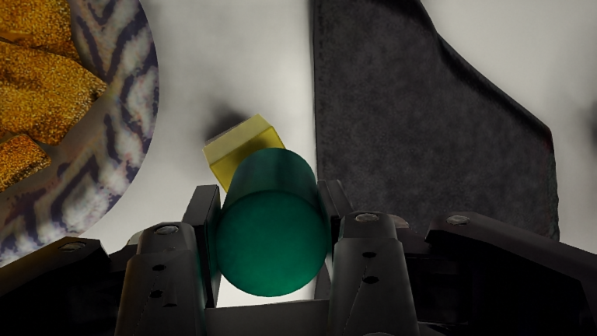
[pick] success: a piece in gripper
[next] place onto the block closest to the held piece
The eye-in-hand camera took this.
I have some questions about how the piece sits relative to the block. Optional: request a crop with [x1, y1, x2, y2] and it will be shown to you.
[170, 70, 410, 310]
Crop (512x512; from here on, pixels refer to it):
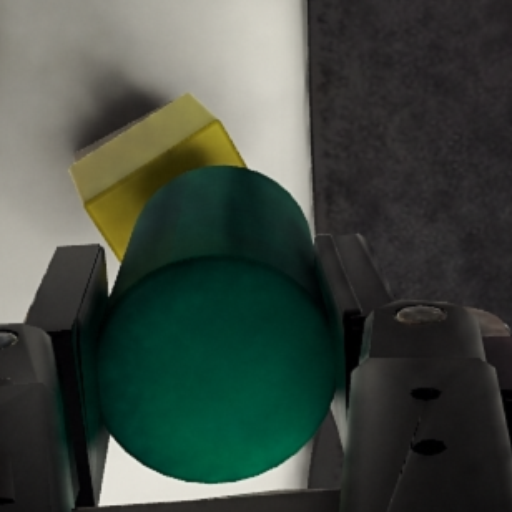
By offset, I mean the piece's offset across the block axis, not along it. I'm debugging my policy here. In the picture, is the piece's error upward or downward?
Upward
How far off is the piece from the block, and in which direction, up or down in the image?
1.7 mm up
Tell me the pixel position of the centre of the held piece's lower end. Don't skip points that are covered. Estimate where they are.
(221, 252)
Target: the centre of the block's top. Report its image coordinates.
(190, 225)
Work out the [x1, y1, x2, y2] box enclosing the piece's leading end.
[130, 164, 312, 336]
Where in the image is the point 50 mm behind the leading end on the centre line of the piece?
(221, 365)
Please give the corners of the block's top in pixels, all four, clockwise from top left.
(81, 201), (220, 117), (292, 246), (161, 328)
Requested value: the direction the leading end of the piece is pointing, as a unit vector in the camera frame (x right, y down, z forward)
[-0.04, -0.25, 0.97]
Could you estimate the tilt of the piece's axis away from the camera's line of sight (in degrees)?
17°
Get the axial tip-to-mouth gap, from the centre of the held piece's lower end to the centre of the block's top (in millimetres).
22.9 mm
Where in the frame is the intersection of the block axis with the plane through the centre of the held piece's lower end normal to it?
(221, 261)
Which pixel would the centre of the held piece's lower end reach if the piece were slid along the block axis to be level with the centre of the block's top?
(190, 216)
